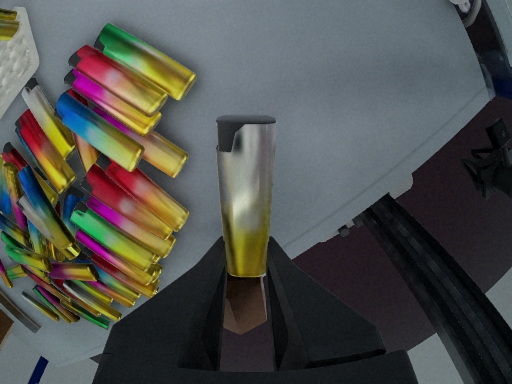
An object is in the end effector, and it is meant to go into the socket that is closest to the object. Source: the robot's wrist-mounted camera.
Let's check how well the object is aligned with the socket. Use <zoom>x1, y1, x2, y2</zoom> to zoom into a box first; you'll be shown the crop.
<zoom>130, 90, 360, 320</zoom>
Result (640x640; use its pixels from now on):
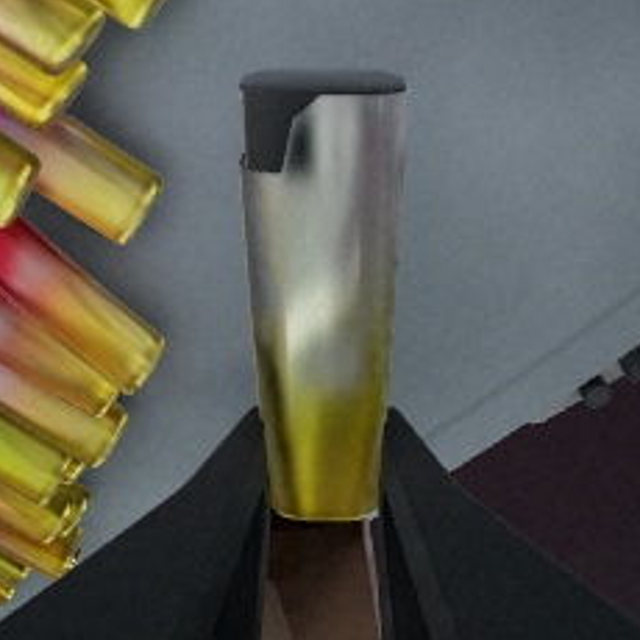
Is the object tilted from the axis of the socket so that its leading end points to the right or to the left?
left
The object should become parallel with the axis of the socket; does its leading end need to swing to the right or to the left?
right
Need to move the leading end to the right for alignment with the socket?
no
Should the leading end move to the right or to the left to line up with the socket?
left
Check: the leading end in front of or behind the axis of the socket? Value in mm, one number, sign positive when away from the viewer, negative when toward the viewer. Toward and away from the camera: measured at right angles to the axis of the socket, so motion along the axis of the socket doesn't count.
-4.8
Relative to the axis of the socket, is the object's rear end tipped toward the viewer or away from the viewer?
toward
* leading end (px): [324, 503]
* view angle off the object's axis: 37°
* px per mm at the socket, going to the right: 5.0
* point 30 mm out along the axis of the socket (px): [251, 389]
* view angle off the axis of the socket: 47°
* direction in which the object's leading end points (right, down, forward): [-0.02, 0.83, 0.56]
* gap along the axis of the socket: 3.9 mm
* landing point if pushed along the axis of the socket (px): [327, 517]
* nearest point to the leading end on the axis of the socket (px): [277, 496]
